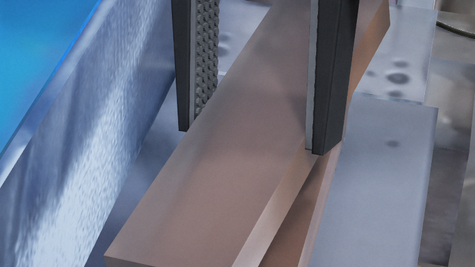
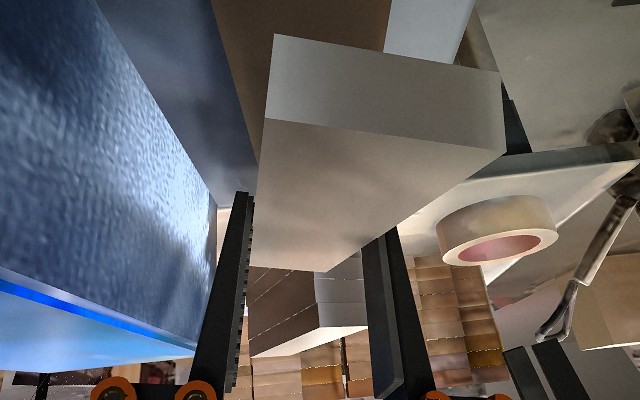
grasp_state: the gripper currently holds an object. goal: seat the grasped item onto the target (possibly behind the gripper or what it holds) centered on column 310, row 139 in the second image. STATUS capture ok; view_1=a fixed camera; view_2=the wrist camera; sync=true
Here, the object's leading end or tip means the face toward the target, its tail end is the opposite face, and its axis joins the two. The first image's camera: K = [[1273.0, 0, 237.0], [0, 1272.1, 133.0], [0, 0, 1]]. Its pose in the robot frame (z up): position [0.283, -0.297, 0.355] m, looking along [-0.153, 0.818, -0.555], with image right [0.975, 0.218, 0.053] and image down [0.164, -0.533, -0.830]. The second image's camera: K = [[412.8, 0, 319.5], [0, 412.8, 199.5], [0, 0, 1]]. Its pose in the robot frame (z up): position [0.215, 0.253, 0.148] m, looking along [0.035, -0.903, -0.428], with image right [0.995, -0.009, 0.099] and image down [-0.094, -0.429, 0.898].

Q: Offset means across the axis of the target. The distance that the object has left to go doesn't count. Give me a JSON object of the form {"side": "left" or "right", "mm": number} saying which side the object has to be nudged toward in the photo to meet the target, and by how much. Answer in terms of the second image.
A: {"side": "right", "mm": 0.7}
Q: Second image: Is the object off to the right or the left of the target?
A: It's off to the left.
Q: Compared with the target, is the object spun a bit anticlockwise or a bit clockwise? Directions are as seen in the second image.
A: clockwise
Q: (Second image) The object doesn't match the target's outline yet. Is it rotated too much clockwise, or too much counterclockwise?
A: It's rotated too much clockwise.
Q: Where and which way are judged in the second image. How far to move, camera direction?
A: 11.9 mm toward the camera.
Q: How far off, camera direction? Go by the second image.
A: 11.9 mm too far from the camera.
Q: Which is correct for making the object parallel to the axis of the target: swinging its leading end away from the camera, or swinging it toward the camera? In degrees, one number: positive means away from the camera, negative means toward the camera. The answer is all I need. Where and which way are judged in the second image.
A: +7.2
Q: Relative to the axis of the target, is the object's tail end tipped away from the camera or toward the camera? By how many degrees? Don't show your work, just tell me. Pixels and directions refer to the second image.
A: Away, 7.2°
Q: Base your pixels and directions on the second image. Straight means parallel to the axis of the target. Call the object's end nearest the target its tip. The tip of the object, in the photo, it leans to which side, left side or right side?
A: right
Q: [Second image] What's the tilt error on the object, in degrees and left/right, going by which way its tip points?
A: 9.4° right
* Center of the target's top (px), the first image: (269, 164)
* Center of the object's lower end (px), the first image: (266, 144)
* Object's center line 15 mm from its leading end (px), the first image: (261, 114)
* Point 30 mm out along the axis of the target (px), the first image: (275, 101)
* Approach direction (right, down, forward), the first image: [-0.05, 0.83, 0.56]
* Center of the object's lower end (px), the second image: (314, 194)
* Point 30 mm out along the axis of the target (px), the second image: (318, 210)
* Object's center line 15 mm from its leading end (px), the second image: (312, 231)
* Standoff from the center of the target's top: 17.6 mm
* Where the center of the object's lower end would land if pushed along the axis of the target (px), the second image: (310, 155)
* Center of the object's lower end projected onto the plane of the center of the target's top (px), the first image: (263, 180)
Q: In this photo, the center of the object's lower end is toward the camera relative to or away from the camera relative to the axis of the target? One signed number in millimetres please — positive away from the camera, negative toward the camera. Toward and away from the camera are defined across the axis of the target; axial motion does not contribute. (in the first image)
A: -11.8
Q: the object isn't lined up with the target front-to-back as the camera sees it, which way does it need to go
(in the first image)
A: back, away from the camera
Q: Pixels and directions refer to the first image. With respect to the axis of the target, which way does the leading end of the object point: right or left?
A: Right
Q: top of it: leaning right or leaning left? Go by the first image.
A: left
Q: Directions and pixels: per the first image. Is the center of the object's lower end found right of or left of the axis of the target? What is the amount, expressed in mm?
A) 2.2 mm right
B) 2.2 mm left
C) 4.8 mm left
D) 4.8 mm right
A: B
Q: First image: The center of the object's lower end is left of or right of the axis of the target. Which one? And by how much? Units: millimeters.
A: Left, 2.2 mm
